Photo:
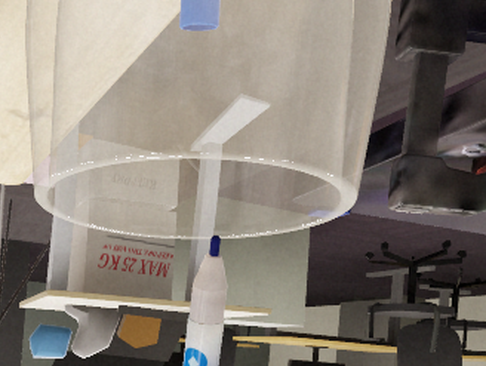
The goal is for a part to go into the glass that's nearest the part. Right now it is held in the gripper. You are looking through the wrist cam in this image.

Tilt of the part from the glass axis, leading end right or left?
right
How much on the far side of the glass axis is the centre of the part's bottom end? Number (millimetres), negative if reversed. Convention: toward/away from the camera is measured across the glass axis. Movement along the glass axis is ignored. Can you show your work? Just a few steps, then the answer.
Leading end at (216, 235), glass at (187, 208)
Gap along the axis ≈ 7.4 mm
Pushed straight in, it lands at (217, 205)
Its miss has a component of 3.5 px closer to the camera
Scale that way ≈ 1.04 px/mm
Offset = 3.5 / 1.04 = 3.4 mm
Final answer: -3.4
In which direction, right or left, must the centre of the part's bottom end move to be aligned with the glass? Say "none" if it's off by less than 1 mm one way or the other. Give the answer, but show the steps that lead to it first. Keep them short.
Leading end at (216, 235), glass at (187, 208)
Gap along the axis ≈ 7.4 mm
Pushed straight in, it lands at (217, 205)
Its miss has a component of 30.1 px right
Scale that way ≈ 4.05 px/mm
Offset = 30.1 / 4.05 = 7.4 mm
Final answer: left
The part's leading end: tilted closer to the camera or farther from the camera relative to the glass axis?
closer
